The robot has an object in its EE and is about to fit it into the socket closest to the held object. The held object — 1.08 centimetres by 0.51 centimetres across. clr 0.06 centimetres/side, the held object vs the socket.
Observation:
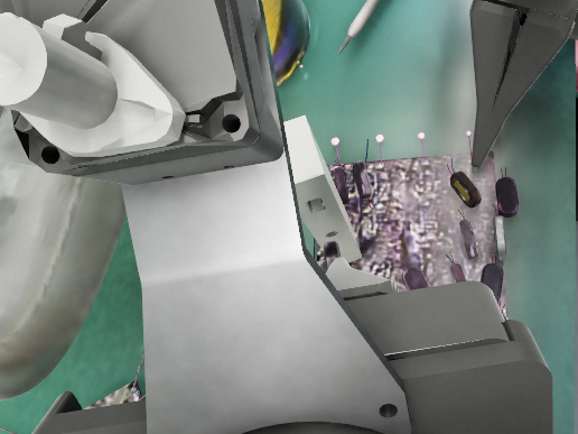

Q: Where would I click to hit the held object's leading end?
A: [331, 242]
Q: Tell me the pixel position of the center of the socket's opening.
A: [315, 205]
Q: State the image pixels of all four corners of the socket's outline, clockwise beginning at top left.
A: [304, 202], [320, 197], [326, 208], [311, 214]
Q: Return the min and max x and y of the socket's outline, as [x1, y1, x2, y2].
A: [304, 197, 326, 214]
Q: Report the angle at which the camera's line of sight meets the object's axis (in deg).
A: 71 degrees
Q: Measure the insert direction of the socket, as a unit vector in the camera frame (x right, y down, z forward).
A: [-0.32, -0.91, 0.28]
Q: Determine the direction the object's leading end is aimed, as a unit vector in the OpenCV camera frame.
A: [-0.15, -0.95, 0.27]
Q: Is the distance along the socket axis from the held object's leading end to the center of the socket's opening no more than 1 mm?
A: No
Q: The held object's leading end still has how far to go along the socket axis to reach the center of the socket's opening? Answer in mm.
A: 13.2 mm
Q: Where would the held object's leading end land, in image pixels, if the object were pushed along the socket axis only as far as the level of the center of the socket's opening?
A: [321, 213]
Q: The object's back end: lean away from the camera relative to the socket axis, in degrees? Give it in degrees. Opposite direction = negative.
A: 1
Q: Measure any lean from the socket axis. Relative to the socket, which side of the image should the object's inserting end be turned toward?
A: Left
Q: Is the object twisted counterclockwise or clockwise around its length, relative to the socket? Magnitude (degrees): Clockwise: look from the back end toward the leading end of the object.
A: 0 degrees
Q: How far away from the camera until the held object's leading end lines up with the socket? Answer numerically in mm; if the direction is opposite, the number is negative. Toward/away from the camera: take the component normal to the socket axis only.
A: -8.2
